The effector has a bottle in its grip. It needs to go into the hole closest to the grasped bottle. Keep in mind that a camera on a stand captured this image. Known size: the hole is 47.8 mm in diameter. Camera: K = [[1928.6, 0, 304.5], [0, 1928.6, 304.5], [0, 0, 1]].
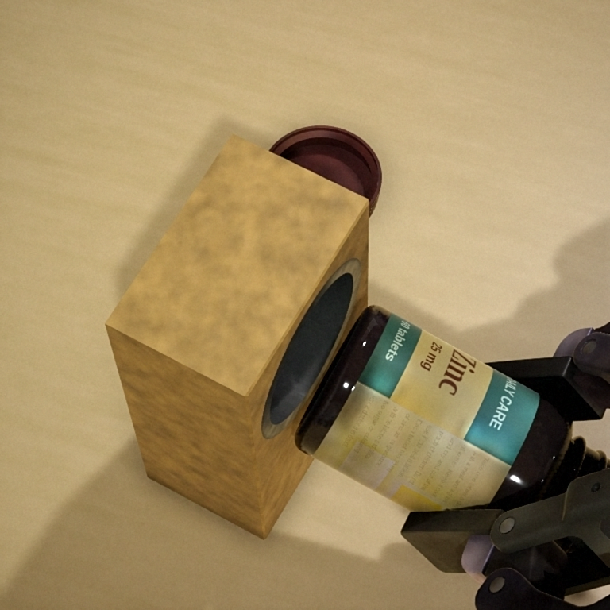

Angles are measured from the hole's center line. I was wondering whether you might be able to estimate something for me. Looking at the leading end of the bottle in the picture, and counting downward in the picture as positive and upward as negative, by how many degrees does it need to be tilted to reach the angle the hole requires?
+2°

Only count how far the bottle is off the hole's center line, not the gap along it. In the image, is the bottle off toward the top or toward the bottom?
Bottom

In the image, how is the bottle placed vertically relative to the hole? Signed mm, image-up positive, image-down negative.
-3.6 mm

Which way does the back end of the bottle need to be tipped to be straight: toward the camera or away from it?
The back end needs to be tipped toward the camera.

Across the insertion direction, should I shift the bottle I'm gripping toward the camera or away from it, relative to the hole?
I should shift it toward the camera.

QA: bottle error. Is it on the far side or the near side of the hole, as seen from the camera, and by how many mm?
Far side, 6.4 mm
